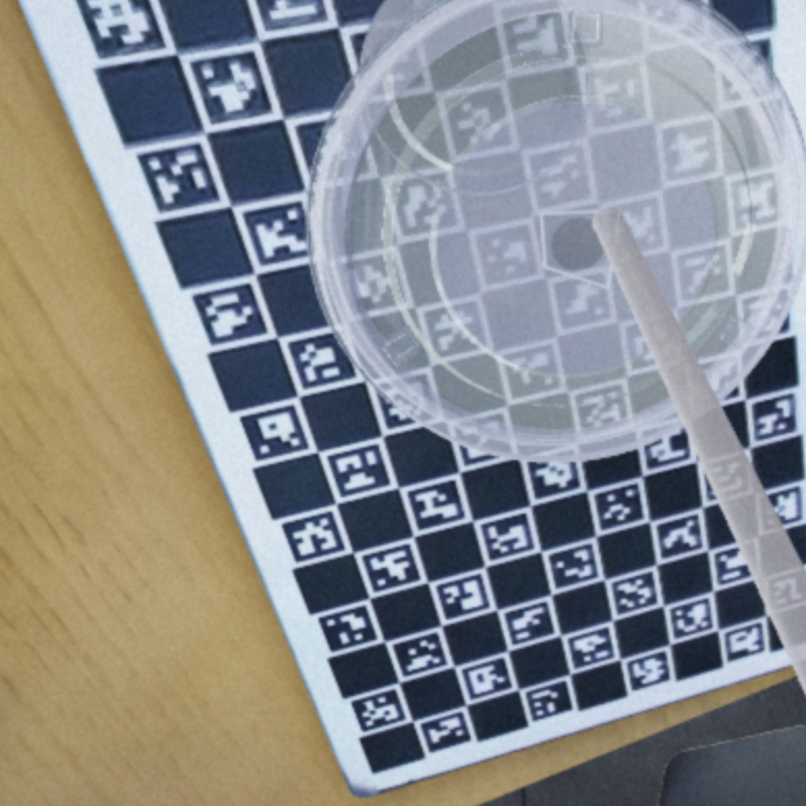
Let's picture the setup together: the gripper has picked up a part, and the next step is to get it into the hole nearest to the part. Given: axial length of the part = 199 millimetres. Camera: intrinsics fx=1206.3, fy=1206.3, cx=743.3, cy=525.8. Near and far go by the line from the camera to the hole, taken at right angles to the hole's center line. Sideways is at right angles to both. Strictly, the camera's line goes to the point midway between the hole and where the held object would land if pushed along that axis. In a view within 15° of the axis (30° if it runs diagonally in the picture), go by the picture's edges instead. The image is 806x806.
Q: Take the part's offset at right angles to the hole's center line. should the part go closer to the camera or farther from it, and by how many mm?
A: farther from the camera, 8.3 mm
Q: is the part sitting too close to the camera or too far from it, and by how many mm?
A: too close to the camera, 8.3 mm
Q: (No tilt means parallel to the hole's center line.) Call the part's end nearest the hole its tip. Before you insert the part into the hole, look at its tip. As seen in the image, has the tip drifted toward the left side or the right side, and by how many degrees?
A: The right side, 3 degrees
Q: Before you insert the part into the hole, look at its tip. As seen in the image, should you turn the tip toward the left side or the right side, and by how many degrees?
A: The left side, 3 degrees
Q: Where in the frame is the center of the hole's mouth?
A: (586, 246)
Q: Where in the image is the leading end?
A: (608, 222)
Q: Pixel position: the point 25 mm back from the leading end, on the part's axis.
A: (635, 276)
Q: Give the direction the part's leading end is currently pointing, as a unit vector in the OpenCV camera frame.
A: [-0.26, -0.56, 0.78]
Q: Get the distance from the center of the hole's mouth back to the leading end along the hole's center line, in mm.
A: 14.6
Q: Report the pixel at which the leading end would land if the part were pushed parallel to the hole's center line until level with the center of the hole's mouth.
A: (591, 195)
